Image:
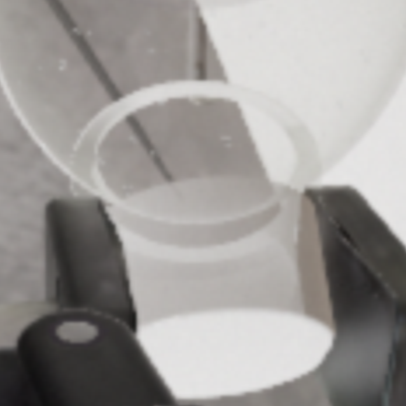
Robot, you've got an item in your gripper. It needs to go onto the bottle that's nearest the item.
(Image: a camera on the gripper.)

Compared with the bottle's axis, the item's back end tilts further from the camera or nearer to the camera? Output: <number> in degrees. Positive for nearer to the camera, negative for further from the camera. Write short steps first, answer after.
If it were straight, the item would be seen about 47° from end-on
It's seen about 64° from end-on
Its back end leans 64 - 47 = 17° further from the camera, so its leading end points nearer to the camera
=> -17

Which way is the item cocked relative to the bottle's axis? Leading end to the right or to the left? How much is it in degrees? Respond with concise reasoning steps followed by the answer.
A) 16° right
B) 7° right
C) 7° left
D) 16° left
Leading end at (199, 232)
10 mm back along its center line: (207, 302)
If it were straight, that would be at (198, 291)
The difference has a component of 10.1 px to the right
At about 8.1 px/mm, that's 10.1 / 8.1 = 1.2 mm
Its back end leans asin(1.2 / 10) = 7° that way, so its leading end points to the left
=> C

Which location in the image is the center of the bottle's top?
(193, 184)

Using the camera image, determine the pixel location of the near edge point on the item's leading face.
(205, 177)

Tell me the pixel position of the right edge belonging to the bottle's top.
(322, 184)

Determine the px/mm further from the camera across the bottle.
5.2

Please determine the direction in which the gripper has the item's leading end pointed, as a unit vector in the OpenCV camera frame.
[-0.02, -0.91, 0.40]

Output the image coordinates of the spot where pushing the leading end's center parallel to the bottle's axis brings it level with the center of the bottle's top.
(200, 184)

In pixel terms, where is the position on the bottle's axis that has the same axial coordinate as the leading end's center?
(192, 232)
